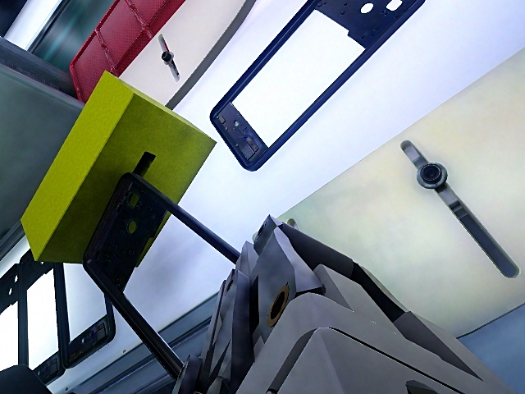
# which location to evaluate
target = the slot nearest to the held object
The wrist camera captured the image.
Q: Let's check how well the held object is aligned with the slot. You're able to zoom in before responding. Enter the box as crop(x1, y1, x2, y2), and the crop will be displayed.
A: crop(0, 100, 280, 380)
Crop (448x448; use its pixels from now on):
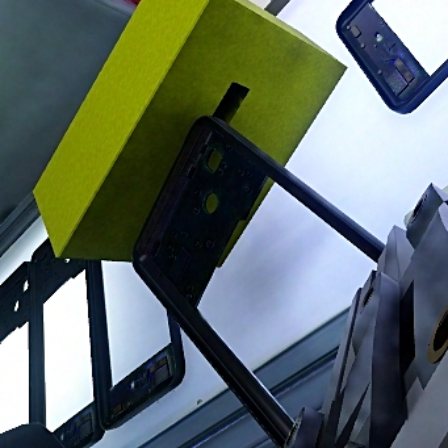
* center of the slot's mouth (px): [197, 157]
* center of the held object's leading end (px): [168, 186]
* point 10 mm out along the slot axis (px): [205, 168]
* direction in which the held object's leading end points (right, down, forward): [-0.75, -0.45, 0.49]
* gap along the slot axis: 7.3 mm
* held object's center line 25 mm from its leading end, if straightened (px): [188, 217]
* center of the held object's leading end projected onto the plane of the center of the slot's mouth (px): [162, 177]
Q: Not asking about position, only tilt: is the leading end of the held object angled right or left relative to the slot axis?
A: left
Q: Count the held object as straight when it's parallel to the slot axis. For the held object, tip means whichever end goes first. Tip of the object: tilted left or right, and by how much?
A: Left by 8°
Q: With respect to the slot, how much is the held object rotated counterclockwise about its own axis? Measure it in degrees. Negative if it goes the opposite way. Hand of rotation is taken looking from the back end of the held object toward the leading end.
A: 2
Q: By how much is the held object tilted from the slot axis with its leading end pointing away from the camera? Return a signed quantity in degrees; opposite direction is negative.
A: -1
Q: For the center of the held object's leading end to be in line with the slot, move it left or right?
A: right
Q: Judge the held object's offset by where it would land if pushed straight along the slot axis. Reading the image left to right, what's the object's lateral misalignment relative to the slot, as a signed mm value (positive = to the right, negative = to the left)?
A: -17.6 mm
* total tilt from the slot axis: 8°
